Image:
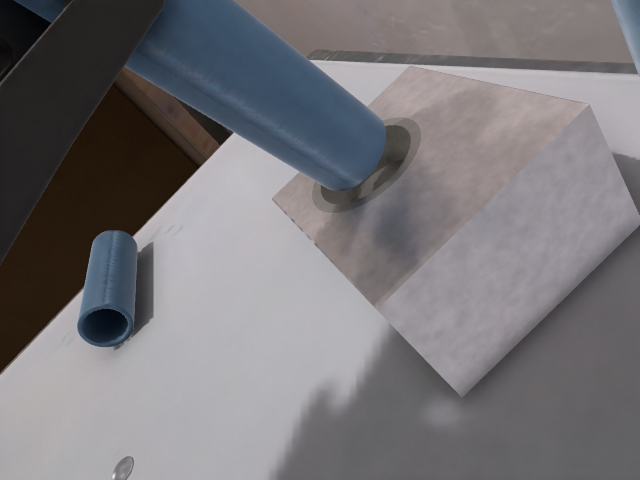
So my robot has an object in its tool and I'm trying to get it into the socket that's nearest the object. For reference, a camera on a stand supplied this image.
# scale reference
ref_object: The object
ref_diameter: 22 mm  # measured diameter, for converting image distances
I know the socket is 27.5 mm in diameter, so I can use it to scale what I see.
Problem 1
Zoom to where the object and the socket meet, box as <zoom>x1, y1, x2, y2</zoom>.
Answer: <zoom>110, 0, 460, 350</zoom>
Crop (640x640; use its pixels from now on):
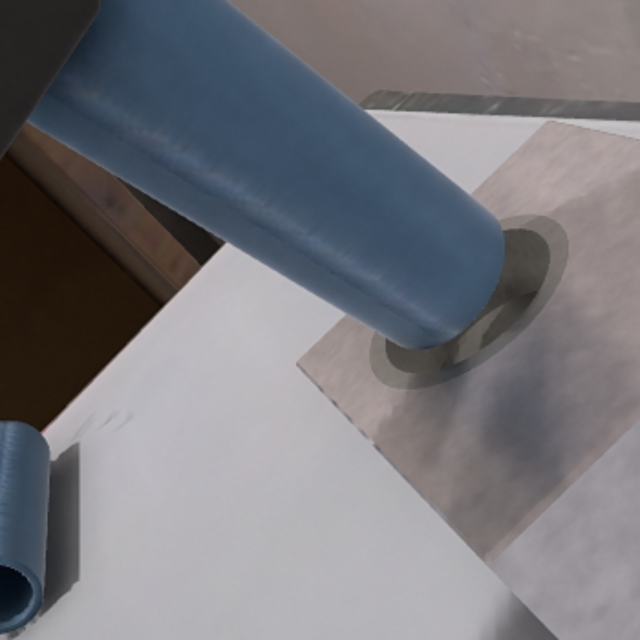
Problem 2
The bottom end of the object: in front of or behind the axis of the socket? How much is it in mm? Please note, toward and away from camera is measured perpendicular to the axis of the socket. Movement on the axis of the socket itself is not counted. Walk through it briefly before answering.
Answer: Lower end at (441, 277), socket at (464, 299)
Gap along the axis ≈ 5.4 mm
Pushed straight in, it lands at (462, 304)
Its miss has a component of 2.9 px toward the viewer
Scale that way ≈ 3.44 px/mm
Offset = 2.9 / 3.44 = 0.8 mm
Answer: 0.8 mm in front
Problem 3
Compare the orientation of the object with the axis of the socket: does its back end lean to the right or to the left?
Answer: Left
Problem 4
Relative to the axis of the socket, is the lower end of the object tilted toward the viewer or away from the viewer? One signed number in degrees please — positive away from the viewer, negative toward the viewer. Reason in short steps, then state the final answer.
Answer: If it were straight, the object would be seen about 63° from end-on
It's seen about 50° from end-on
Its back end leans 63 - 50 = 13° toward the viewer, so its lower end points away from the viewer
Answer: 13
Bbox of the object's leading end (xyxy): [381, 205, 506, 350]
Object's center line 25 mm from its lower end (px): (311, 187)
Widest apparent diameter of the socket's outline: 197 px
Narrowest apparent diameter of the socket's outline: 95 px
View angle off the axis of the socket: 61 deg
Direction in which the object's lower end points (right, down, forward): [0.67, 0.33, 0.66]
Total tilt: 19 deg
